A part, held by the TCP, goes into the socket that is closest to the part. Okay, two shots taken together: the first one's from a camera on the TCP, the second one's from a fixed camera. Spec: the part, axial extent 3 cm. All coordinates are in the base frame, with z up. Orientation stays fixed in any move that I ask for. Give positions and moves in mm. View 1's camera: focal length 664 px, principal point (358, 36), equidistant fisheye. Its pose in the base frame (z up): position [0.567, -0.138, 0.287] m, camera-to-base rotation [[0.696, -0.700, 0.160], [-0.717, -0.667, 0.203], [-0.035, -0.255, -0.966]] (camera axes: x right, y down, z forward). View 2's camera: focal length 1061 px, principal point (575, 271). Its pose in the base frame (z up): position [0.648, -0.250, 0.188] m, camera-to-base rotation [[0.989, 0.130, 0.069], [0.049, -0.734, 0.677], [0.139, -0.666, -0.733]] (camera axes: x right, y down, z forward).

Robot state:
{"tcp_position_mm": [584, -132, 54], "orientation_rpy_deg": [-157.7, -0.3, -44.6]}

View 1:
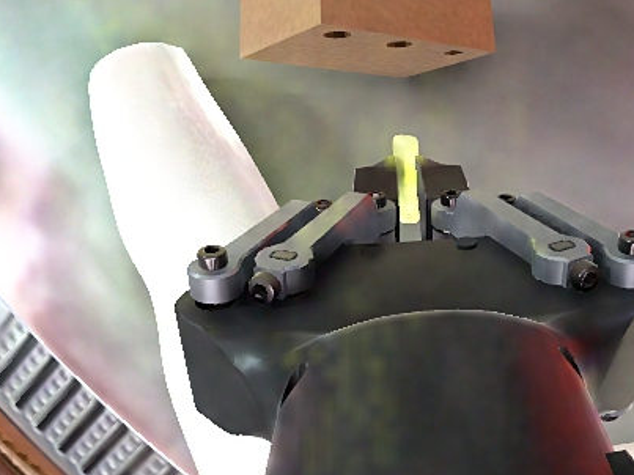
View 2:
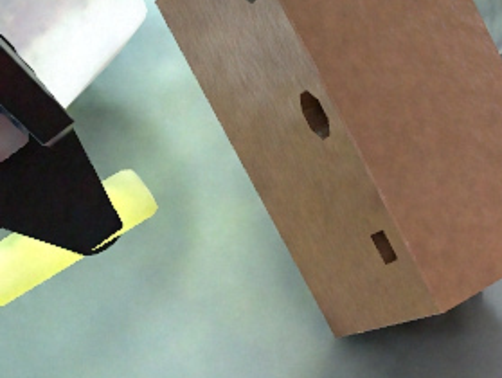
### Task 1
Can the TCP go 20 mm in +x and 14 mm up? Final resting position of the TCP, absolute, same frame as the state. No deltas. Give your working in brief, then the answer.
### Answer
Now at [584, -132, 54]
Move by [20, 0, 14]
x: 584 + 20 = 604
y: -132 + 0 = -132
z: 54 + 14 = 68
So: [604, -132, 68]
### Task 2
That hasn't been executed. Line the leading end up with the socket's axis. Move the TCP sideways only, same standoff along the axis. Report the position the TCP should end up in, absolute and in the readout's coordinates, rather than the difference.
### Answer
[584, -132, 54]
